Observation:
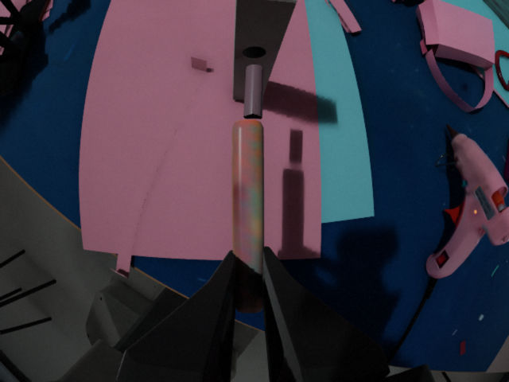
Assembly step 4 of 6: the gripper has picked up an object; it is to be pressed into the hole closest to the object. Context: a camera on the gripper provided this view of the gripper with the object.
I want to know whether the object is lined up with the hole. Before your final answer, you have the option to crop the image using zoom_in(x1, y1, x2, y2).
zoom_in(190, 20, 310, 140)
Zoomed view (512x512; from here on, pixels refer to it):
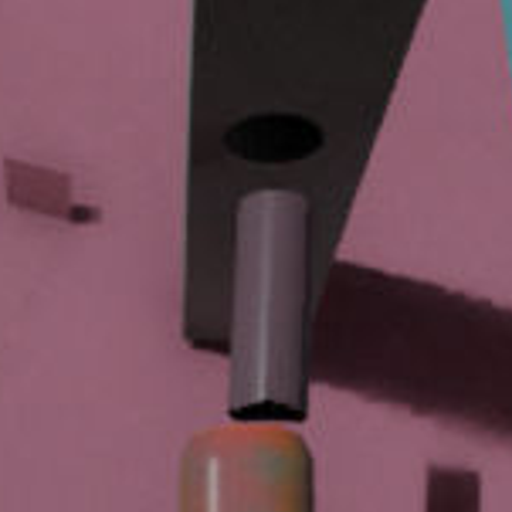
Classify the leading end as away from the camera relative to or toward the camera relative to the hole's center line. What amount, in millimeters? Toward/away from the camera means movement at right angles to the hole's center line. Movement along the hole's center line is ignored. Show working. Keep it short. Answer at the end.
Leading end at (277, 205), hole at (273, 139)
Gap along the axis ≈ 11.2 mm
Pushed straight in, it lands at (274, 127)
Its miss has a component of 11.2 px toward the camera
Scale that way ≈ 4.27 px/mm
Offset = 11.2 / 4.27 = 2.6 mm
Answer: toward, 2.6 mm
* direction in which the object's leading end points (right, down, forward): [0.00, -1.00, -0.03]
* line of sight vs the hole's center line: 57 deg
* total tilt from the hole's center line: 2 deg
